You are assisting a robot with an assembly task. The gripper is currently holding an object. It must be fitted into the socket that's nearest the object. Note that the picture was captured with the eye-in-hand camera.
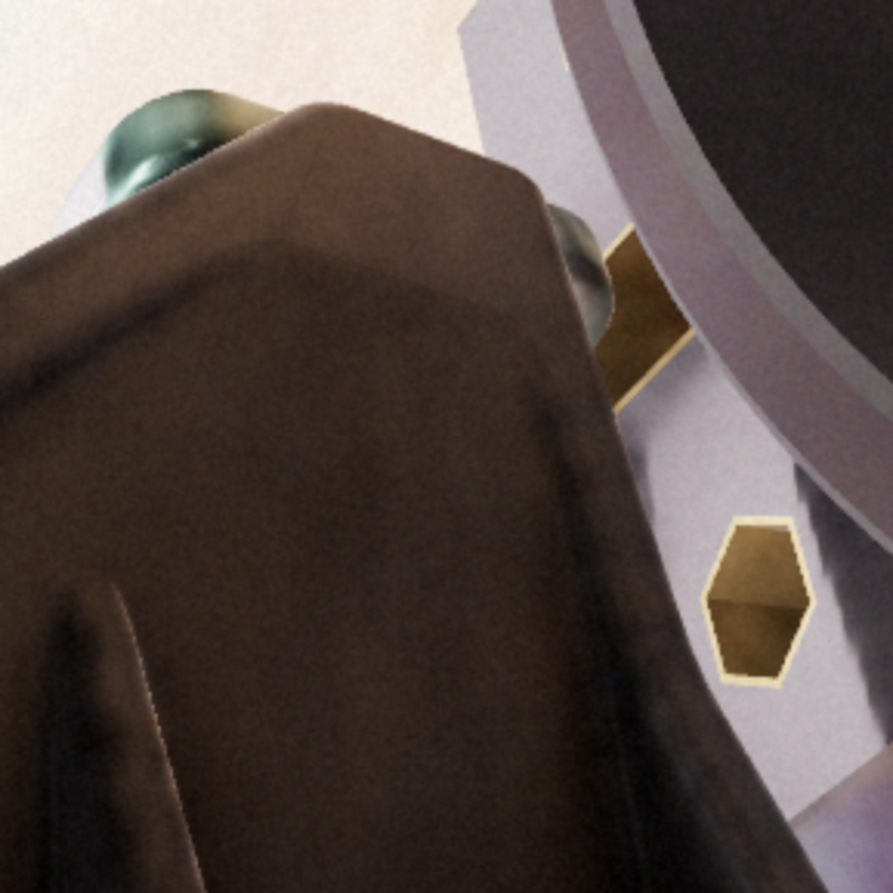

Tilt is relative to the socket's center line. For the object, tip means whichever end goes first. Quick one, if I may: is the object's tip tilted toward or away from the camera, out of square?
Away
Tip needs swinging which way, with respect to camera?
Toward the camera.
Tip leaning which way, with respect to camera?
Away from the camera.
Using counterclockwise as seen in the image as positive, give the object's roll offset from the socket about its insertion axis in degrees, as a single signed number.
9
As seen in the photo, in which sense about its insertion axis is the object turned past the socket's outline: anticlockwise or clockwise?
anticlockwise
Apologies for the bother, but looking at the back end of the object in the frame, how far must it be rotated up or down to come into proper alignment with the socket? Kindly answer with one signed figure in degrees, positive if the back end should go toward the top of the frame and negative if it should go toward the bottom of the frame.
-6°
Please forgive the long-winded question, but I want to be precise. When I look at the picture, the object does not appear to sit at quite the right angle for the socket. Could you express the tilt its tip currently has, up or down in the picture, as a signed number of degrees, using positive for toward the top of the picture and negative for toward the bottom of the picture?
-6°
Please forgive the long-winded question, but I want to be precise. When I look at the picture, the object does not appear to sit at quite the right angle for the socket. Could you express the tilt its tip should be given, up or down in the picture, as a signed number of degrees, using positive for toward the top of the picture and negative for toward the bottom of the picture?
+6°
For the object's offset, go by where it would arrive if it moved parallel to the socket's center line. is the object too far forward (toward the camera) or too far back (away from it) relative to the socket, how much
too far forward, 3 mm
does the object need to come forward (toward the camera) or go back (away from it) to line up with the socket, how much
back, 3 mm
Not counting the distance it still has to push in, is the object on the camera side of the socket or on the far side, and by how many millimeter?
On the camera side, 3 mm.
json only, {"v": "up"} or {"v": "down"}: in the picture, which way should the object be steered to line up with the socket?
{"v": "up"}
